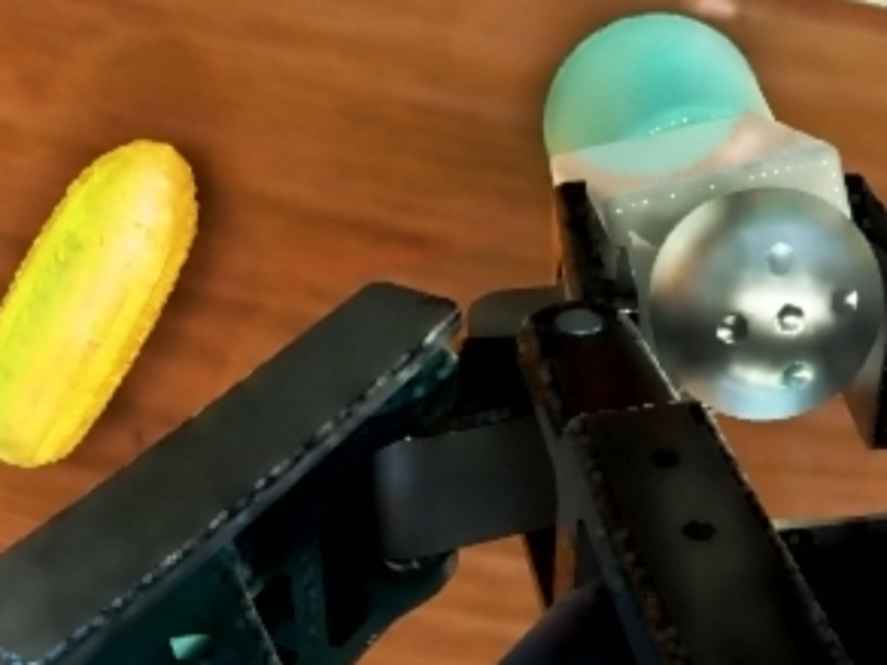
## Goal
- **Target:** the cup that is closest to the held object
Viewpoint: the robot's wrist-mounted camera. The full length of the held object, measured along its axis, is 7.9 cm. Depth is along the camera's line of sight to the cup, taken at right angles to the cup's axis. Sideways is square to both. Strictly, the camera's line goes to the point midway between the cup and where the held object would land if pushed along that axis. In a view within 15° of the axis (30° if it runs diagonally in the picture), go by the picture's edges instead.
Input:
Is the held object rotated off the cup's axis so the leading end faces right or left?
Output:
Left

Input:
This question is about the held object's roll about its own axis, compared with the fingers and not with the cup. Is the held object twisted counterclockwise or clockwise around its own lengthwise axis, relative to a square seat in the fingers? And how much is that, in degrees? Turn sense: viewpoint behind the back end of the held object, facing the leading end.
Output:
11° counterclockwise

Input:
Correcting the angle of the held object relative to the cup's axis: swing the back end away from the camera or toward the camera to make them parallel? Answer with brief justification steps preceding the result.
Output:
Leading end at (674,236)
50 mm back along its center line: (734,280)
If it were straight, that would be at (730,365)
The difference has a component of 70.7 px toward the camera
At about 7.13 px/mm, that's 70.7 / 7.13 = 9.9 mm
Its back end leans asin(9.9 / 50) = 11° that way, so its leading end points away from the camera
Answer: Away

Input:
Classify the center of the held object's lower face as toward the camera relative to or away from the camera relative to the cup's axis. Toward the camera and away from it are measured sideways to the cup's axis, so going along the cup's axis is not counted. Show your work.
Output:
Leading end at (674,236), cup at (702,213)
Gap along the axis ≈ 15.6 mm
Pushed straight on, it lands at (661,207)
Its miss has a component of 24.0 px toward the camera
Scale that way ≈ 5.31 px/mm
Offset = 24.0 / 5.31 = 4.5 mm
Answer: Toward
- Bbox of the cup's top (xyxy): [596, 109, 805, 312]
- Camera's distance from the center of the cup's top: 22.1 cm
